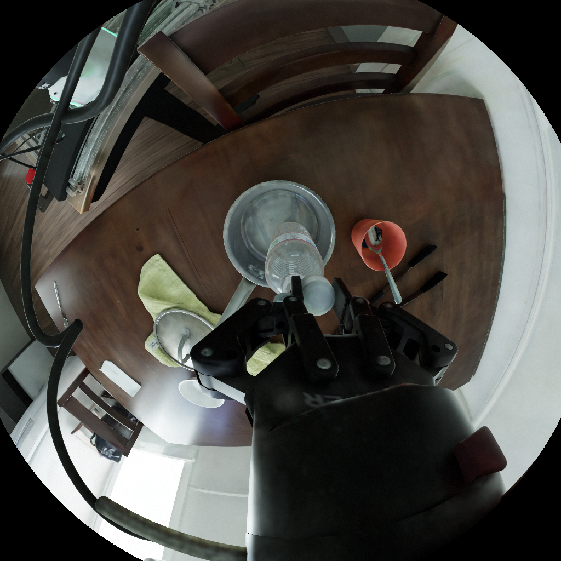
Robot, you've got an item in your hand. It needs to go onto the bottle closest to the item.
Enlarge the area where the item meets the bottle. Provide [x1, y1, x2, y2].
[250, 230, 360, 340]
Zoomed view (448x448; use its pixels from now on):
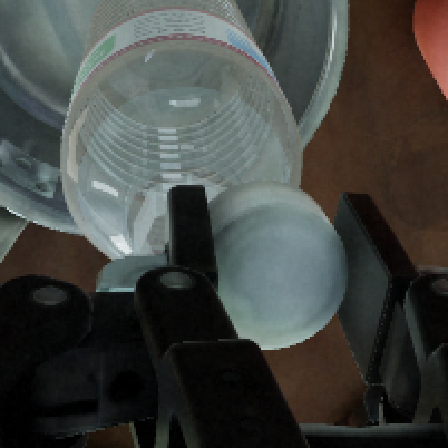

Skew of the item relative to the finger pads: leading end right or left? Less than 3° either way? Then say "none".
none

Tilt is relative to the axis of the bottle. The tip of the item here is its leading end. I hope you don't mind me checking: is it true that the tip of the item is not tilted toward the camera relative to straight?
Yes

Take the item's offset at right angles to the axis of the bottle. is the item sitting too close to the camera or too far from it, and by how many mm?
too close to the camera, 2.2 mm

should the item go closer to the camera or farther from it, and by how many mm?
farther from the camera, 2.2 mm

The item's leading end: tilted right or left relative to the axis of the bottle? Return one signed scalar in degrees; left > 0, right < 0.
+3

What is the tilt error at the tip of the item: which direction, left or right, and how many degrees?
Left, 3°
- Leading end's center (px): (260, 250)
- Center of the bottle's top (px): (190, 250)
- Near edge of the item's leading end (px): (247, 180)
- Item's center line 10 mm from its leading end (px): (268, 268)
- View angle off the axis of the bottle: 28°
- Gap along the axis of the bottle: 9.4 mm
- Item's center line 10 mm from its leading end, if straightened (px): (266, 274)
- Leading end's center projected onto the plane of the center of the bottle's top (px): (254, 229)
